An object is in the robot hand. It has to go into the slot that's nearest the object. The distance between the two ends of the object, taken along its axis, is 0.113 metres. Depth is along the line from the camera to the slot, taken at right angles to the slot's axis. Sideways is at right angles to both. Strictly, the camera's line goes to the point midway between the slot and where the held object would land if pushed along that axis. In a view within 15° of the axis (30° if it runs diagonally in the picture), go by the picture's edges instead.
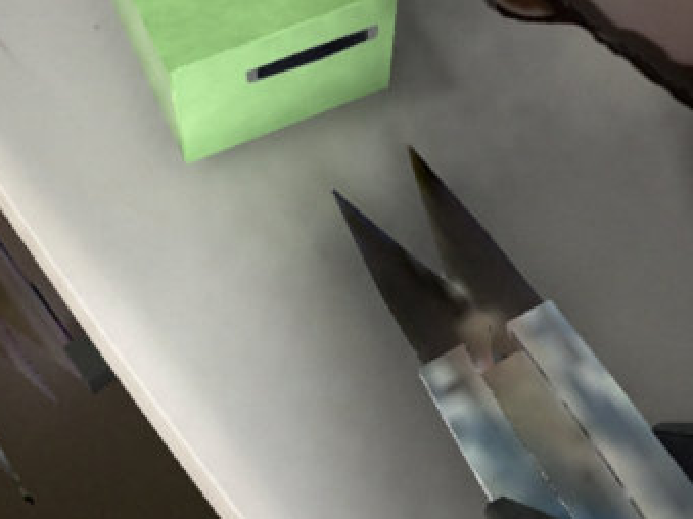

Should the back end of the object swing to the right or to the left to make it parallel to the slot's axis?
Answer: left
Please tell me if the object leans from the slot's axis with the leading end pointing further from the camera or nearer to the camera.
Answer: further
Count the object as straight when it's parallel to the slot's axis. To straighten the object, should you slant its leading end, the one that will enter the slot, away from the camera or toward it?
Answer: toward
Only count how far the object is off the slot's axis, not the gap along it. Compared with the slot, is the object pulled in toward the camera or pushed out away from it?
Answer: Pushed out
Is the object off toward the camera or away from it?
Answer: away
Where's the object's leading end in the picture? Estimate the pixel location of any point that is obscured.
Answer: (369,166)
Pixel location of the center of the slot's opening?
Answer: (312,54)
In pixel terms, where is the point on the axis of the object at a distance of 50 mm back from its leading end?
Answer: (522,391)
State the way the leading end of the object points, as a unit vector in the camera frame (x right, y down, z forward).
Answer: [-0.33, -0.63, 0.70]
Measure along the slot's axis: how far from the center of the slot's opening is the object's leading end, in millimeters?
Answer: 24 mm
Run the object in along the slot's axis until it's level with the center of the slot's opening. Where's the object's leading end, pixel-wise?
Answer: (313,70)
